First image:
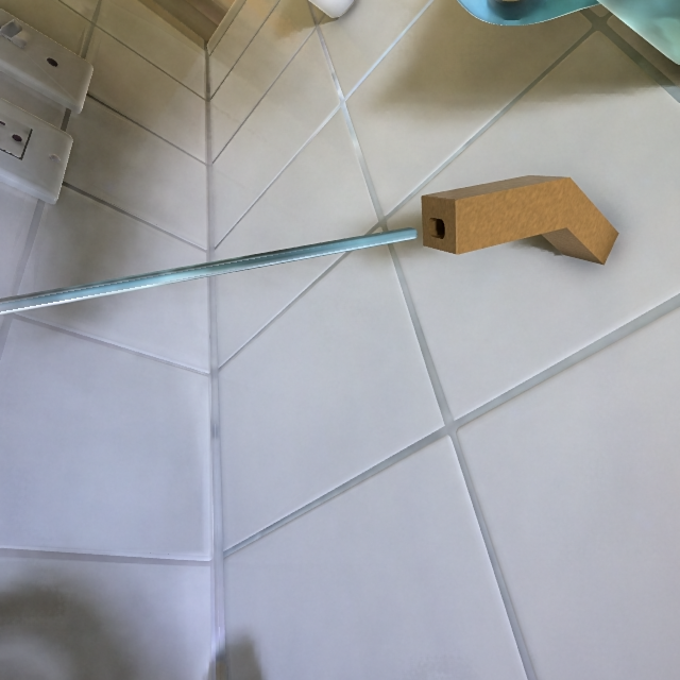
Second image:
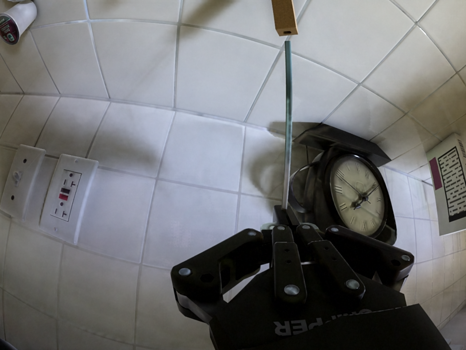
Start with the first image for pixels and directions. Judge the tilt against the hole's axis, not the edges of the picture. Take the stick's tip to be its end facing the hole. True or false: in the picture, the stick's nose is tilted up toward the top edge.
False
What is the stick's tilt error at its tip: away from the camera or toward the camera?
The tip is off by 3° toward the camera.
